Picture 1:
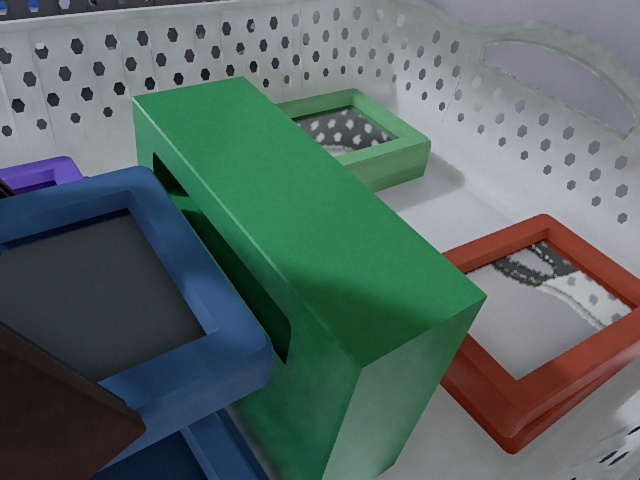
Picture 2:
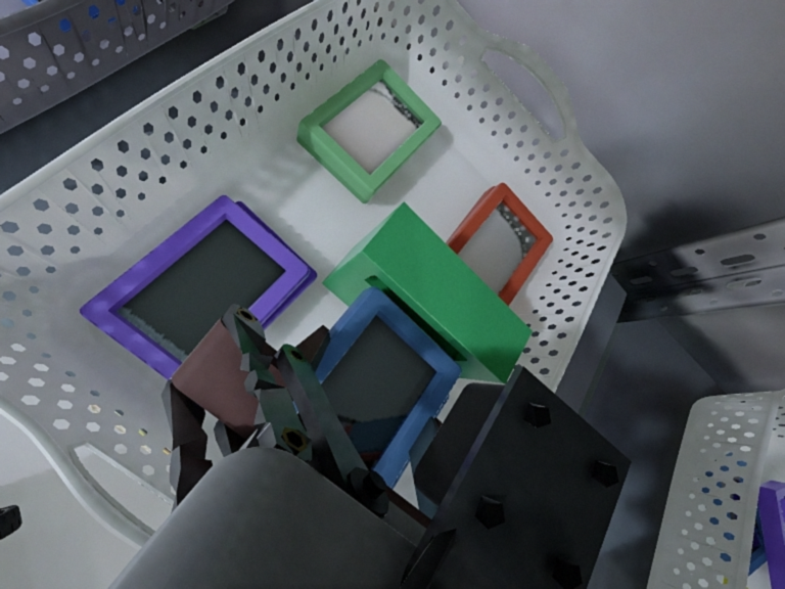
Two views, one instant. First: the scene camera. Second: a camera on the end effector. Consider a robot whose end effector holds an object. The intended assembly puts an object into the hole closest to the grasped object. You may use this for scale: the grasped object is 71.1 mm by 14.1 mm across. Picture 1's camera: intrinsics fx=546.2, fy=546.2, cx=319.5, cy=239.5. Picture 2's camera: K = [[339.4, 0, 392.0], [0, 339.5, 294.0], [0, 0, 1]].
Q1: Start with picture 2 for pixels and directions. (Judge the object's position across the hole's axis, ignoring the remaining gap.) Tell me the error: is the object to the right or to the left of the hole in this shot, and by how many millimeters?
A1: To the right, 2 millimeters

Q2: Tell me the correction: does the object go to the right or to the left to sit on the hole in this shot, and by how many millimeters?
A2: To the left, 2 millimeters

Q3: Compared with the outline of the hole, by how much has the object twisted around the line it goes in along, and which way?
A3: Clockwise, 1.6°.

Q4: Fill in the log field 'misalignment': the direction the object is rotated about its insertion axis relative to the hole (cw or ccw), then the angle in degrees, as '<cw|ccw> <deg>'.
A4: cw 1.6

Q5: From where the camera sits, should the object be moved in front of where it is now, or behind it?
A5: in front
